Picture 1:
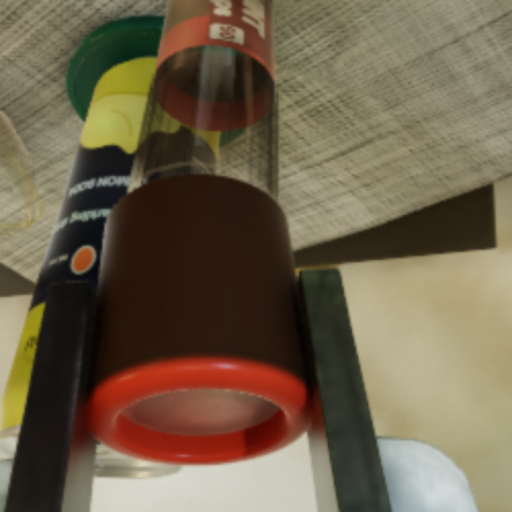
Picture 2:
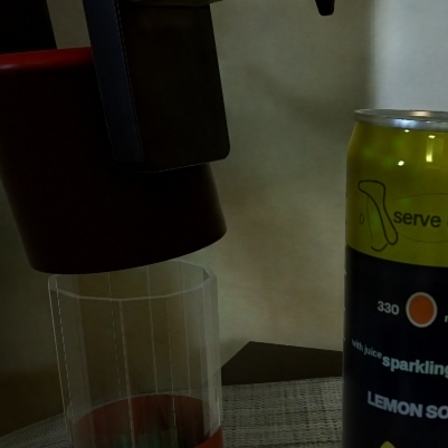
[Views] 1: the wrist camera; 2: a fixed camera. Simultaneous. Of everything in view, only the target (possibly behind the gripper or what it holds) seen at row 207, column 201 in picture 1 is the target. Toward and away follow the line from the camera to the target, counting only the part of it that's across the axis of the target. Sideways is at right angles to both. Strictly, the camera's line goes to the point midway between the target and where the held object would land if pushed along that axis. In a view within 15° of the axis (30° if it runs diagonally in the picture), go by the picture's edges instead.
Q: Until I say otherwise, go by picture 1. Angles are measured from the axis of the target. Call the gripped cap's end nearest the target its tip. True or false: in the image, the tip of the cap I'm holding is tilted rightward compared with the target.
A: False
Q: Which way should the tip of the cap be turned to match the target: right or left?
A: Right
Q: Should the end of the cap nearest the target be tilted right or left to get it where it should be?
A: right
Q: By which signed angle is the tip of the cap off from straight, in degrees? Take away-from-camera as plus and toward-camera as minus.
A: +7°
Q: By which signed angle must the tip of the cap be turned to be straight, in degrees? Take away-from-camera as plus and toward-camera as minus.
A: -7°
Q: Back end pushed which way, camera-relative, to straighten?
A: Away from the camera.
